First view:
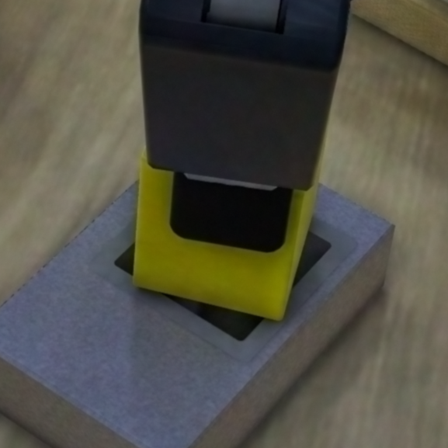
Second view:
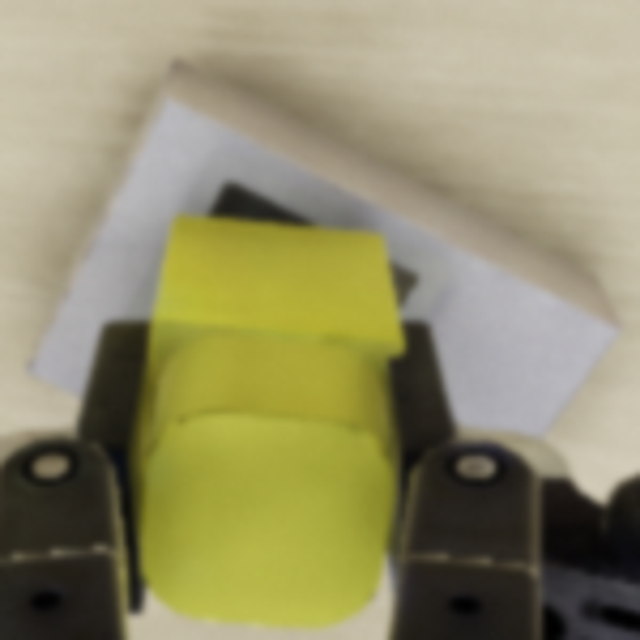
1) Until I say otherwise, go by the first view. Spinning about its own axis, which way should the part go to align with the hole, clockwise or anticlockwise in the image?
It should go clockwise.
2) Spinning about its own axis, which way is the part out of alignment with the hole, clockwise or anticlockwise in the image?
It's out anticlockwise.
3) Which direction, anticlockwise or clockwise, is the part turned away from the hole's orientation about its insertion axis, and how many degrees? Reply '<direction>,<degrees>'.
anticlockwise,22
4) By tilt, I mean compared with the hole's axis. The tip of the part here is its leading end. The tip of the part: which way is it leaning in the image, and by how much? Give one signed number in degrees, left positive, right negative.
2°
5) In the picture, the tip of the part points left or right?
left
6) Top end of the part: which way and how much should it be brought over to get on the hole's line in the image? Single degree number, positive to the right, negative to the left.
-2°
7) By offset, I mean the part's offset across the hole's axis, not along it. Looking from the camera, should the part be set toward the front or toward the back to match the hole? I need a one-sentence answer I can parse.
It should be set toward the front.
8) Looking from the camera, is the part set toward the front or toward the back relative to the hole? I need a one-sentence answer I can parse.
It is set toward the back.
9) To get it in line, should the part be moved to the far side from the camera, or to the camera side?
To the camera side, 0.7 mm.
